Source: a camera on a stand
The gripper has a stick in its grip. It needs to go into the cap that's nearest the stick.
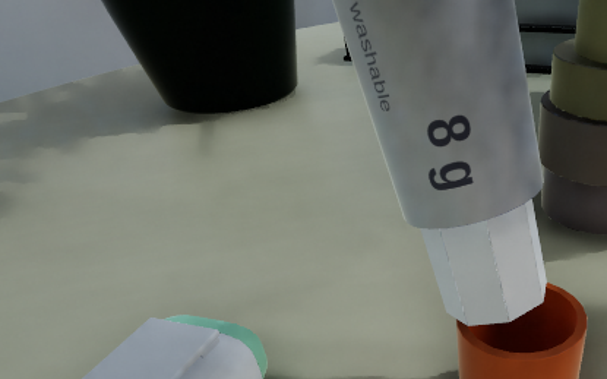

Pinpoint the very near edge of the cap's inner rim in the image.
[520, 353]
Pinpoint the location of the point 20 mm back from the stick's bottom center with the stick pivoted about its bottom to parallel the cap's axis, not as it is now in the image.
[498, 177]
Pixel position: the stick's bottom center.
[496, 296]
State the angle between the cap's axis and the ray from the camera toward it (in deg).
51
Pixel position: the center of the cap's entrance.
[521, 315]
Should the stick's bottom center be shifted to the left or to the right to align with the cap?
Right
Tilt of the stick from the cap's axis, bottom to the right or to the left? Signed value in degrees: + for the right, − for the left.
13
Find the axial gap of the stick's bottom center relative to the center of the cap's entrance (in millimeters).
3.4
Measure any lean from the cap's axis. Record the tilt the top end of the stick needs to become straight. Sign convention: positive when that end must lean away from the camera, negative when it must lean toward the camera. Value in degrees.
-6°
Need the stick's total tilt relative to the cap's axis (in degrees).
14
